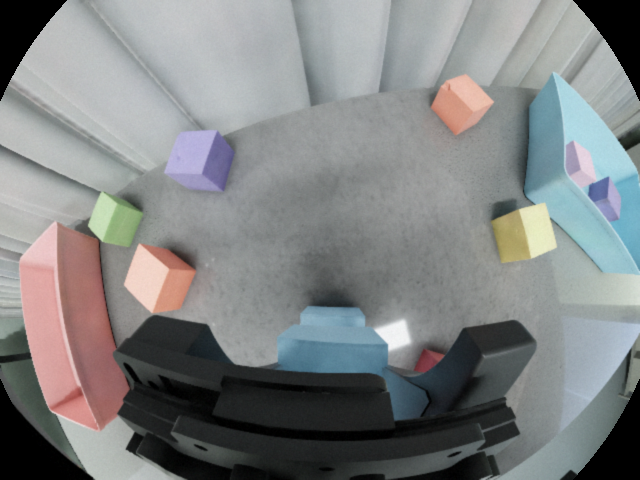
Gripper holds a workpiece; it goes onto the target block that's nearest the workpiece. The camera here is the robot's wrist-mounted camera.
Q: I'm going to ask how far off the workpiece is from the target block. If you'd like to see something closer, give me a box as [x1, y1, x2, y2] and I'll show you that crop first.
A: [260, 260, 410, 410]
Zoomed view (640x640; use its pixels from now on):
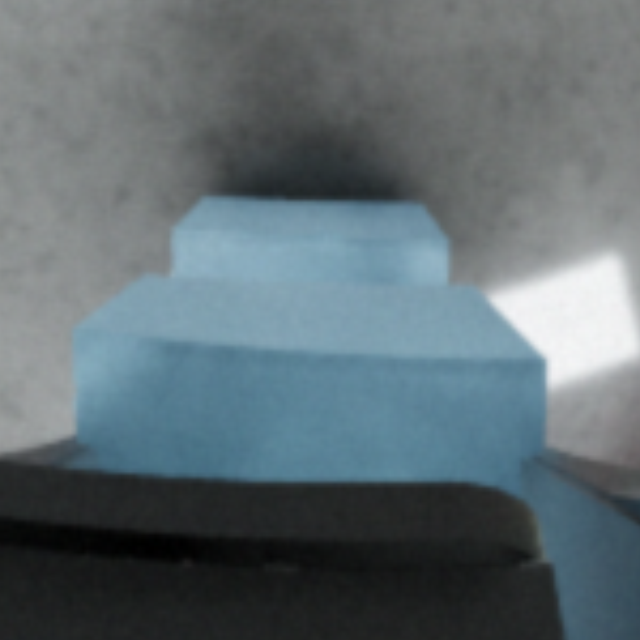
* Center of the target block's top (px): (306, 377)
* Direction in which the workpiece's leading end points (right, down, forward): [0.06, 0.22, 0.97]
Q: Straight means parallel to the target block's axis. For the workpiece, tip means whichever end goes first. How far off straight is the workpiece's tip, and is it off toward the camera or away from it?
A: 4.3°, away from the camera
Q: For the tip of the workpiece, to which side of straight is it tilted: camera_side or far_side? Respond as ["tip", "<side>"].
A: ["tip", "far_side"]
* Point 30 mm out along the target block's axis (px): (304, 422)
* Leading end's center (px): (304, 434)
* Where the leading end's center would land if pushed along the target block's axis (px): (306, 381)
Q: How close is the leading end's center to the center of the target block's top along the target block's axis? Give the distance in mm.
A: Can't tell exactly from this far: probably 21 to 45 mm. A closer look would settle it.
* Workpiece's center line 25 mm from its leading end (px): (302, 476)
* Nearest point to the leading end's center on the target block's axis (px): (303, 430)
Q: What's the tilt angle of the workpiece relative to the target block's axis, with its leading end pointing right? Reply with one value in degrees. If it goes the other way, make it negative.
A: -0.2
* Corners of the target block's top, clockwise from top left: (171, 227), (451, 234), (435, 510), (167, 502)
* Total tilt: 4.3°
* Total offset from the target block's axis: 0.9 mm
